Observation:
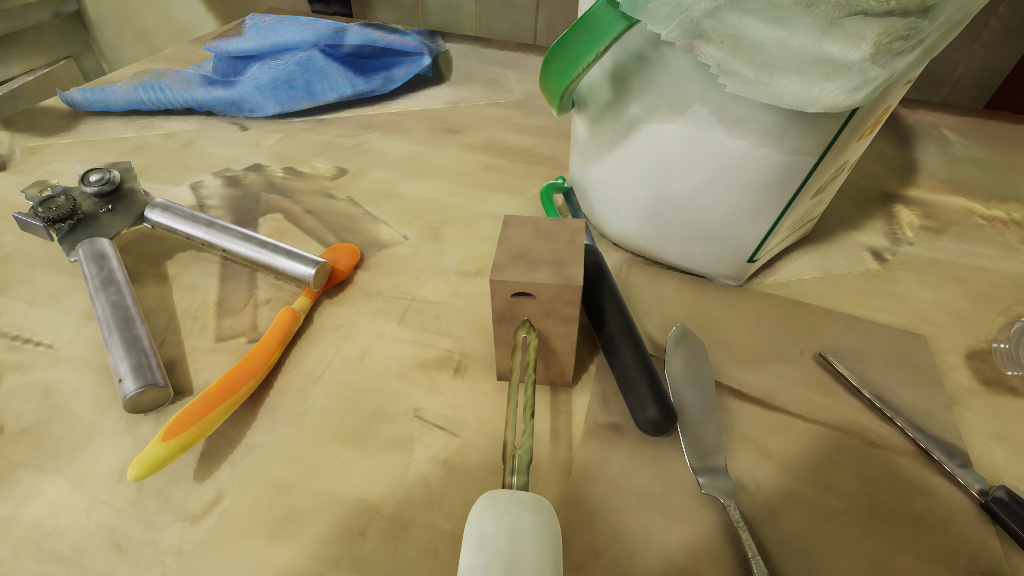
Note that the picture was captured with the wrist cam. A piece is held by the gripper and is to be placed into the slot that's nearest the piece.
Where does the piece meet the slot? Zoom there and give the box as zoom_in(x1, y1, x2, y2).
zoom_in(450, 270, 580, 400)
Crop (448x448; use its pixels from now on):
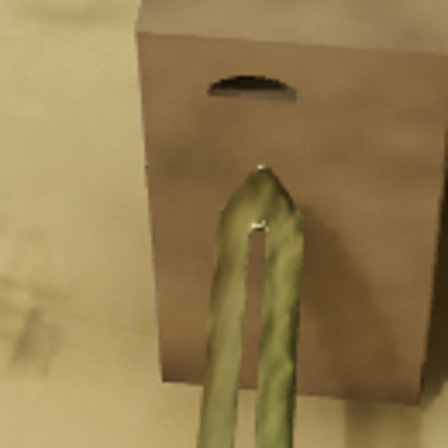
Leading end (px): (263, 165)

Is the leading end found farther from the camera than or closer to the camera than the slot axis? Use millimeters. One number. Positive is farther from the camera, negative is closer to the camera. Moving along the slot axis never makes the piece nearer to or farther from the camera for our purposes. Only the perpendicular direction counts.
4

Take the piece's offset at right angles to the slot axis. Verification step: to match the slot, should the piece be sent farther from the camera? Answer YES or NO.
NO
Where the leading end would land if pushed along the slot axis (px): (270, 114)
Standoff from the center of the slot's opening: 8 mm
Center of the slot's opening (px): (252, 87)
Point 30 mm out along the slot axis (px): (220, 286)
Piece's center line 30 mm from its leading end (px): (246, 390)

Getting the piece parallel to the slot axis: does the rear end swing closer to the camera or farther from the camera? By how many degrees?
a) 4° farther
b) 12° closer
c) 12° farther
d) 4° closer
d

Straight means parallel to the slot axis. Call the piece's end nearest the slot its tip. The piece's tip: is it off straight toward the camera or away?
Toward, by 4°.

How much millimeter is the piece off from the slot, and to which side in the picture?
3 mm to the right

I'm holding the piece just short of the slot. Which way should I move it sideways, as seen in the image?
Left.

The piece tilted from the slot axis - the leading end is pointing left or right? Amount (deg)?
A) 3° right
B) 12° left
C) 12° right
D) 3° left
D

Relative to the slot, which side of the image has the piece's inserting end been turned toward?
Left
